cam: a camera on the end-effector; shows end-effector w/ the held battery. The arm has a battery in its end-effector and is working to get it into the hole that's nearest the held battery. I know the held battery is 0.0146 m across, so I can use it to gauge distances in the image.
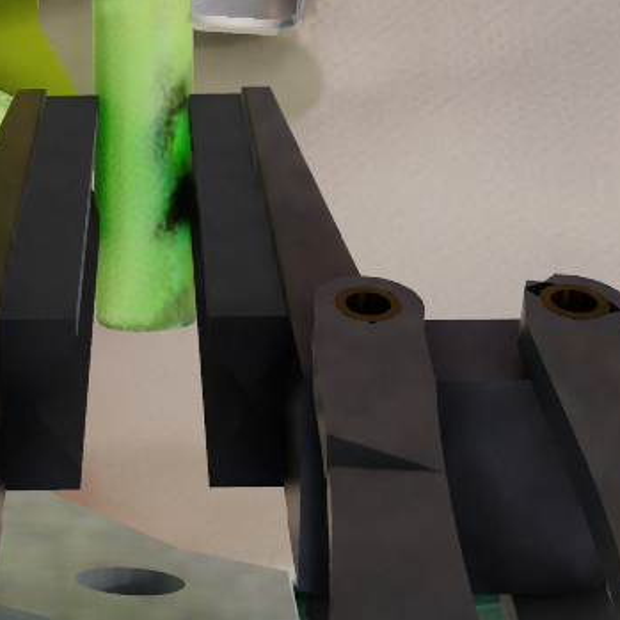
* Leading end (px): (147, 322)
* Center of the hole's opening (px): (129, 580)
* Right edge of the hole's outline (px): (185, 584)
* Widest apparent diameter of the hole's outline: 110 px
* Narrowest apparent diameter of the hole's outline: 28 px
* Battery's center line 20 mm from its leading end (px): (144, 182)
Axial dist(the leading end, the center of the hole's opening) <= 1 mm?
No
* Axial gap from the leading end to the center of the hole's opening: 34 mm
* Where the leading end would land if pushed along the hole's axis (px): (131, 580)
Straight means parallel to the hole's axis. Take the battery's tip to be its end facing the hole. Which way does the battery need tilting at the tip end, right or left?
Left
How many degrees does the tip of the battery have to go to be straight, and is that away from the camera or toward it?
8°, toward the camera
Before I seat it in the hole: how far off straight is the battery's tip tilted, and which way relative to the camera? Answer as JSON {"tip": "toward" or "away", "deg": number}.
{"tip": "away", "deg": 8}
